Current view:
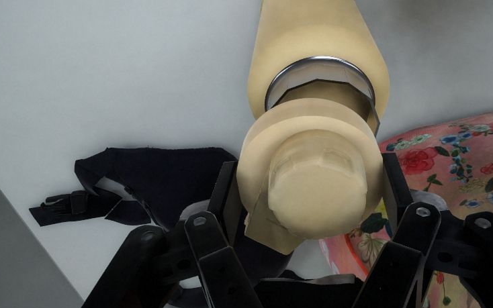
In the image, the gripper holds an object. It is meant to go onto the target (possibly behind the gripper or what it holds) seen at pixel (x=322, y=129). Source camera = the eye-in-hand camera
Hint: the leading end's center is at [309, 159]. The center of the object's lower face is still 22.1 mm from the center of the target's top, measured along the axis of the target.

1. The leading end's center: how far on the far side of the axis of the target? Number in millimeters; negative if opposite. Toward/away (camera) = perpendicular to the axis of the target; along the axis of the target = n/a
+2.9
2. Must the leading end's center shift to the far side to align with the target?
no
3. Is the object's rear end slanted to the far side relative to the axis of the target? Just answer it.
no
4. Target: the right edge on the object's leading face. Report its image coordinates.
[378, 154]
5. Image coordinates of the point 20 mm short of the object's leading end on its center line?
[310, 183]
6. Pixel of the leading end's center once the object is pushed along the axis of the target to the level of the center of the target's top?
[307, 134]
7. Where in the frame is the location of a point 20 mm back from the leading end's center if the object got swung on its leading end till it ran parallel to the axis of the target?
[310, 187]
